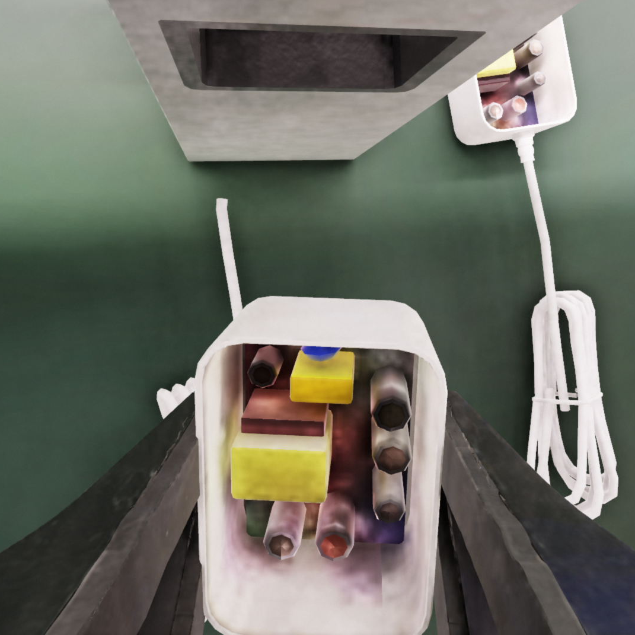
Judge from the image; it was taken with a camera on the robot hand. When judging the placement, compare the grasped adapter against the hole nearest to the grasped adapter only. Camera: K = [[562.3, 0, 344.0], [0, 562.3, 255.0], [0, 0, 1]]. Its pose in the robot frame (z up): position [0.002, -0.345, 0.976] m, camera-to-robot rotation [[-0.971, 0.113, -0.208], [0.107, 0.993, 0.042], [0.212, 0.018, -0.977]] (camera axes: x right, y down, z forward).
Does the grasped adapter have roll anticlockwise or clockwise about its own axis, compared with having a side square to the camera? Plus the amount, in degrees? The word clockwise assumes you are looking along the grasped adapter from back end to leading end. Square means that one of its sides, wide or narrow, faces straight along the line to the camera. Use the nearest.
Anticlockwise, 4°
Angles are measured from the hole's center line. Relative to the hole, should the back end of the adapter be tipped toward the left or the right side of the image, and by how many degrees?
Toward the right side, 4 degrees
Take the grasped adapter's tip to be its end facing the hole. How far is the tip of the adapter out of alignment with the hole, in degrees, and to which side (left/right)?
4 degrees, right
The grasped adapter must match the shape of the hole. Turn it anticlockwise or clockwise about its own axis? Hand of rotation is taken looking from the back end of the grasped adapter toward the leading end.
Clockwise
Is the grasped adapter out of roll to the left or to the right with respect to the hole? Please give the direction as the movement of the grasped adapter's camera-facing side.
Left
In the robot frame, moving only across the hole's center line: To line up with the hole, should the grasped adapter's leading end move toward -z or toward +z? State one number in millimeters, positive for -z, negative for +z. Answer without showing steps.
1.9
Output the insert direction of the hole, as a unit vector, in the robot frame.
[-0.07, -1.00, 0.00]
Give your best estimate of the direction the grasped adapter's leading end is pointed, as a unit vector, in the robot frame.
[-0.10, -0.98, 0.18]
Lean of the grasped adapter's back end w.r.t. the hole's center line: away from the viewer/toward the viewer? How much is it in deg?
Away, 10°
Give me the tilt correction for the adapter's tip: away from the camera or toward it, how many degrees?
Away from the camera, 10°
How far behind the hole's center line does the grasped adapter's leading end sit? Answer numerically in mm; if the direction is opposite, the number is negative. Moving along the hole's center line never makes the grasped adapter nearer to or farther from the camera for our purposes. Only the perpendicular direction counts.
-1.9
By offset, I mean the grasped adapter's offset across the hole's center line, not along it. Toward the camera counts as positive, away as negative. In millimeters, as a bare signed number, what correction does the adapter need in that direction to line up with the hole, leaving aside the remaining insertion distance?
-1.9
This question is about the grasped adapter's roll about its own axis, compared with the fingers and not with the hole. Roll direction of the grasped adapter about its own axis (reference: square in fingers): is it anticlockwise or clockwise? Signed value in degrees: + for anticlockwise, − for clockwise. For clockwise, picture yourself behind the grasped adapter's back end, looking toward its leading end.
3
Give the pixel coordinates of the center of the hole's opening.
(314, 64)
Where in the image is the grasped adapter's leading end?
(327, 312)
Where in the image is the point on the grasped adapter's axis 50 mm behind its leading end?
(320, 592)
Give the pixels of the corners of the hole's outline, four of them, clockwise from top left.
(187, 27), (459, 36), (401, 89), (198, 86)
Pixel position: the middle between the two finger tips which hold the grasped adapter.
(325, 419)
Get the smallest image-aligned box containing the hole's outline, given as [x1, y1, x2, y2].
[187, 27, 459, 89]
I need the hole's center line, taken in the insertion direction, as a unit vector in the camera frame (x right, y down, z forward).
[-0.04, -1.00, -0.03]
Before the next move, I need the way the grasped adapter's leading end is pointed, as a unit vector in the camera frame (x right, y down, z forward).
[0.03, -0.98, -0.20]
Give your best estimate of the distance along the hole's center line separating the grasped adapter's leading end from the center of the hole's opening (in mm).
38.3 mm
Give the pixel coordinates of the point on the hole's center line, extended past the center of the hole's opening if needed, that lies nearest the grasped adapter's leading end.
(324, 310)
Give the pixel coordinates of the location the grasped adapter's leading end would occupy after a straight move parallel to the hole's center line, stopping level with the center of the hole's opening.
(316, 60)
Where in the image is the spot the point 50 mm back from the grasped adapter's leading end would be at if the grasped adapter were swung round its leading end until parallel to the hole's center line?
(340, 632)
